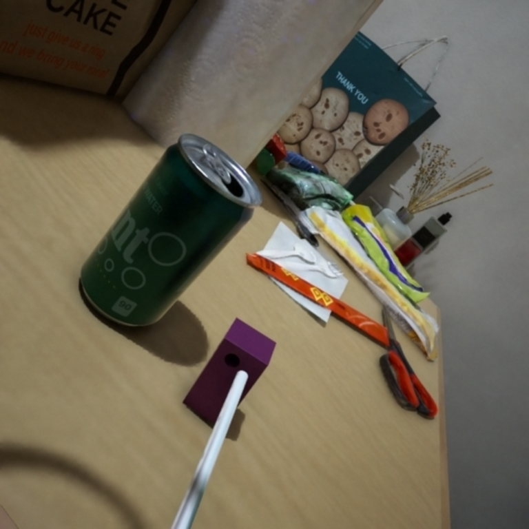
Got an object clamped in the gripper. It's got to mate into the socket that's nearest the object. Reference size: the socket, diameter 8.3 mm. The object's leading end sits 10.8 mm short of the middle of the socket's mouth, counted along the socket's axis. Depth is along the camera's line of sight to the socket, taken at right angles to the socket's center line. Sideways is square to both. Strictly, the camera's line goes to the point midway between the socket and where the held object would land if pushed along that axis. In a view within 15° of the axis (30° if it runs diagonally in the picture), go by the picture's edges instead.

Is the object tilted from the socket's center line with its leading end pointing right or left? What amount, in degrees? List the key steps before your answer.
Leading end at (242, 375)
50 mm back along its center line: (211, 451)
If it were straight, that would be at (209, 450)
The difference has a component of 2.9 px right
At about 2.59 px/mm, that's 2.9 / 2.59 = 1.1 mm
Its back end leans asin(1.1 / 50) = 1° that way, so its leading end points left
So: left, 1 degree

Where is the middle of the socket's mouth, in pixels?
(232, 360)

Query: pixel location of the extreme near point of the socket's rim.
(234, 354)

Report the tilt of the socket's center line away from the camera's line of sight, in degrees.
36 degrees

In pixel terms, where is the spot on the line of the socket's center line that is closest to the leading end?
(226, 372)

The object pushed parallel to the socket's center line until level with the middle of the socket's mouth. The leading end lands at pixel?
(247, 363)
